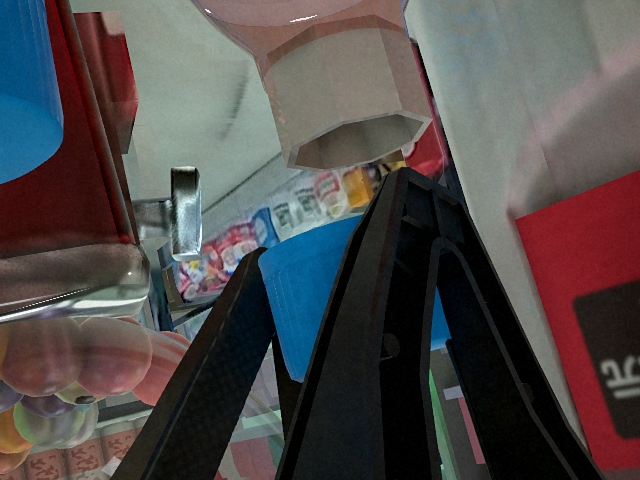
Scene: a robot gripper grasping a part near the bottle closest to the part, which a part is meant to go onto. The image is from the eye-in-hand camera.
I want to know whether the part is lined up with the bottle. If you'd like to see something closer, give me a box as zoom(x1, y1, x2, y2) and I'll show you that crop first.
zoom(140, 0, 510, 370)
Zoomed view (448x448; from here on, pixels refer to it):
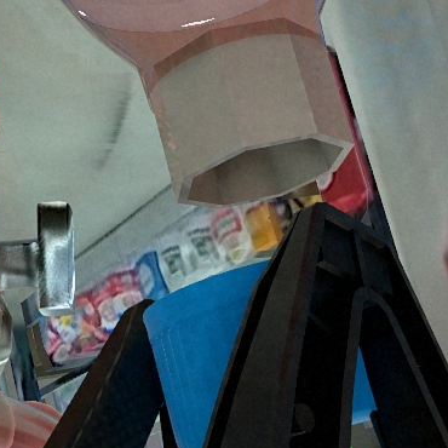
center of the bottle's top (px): (264, 174)
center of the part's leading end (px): (259, 289)
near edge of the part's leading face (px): (250, 264)
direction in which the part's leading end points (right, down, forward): [-0.24, -0.95, 0.20]
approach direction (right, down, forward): [-0.25, -0.95, 0.20]
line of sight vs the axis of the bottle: 72°
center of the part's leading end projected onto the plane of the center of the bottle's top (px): (229, 175)
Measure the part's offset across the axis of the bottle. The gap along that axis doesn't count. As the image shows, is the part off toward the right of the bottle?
No
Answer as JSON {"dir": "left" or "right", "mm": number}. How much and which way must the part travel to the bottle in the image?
{"dir": "right", "mm": 4.6}
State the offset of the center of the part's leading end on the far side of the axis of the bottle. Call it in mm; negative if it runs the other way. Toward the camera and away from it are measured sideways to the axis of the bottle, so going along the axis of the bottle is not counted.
-3.6
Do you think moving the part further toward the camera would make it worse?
Yes
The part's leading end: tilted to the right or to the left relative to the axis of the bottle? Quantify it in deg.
0°
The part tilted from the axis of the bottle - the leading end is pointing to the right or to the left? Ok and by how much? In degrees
0°
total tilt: 0°
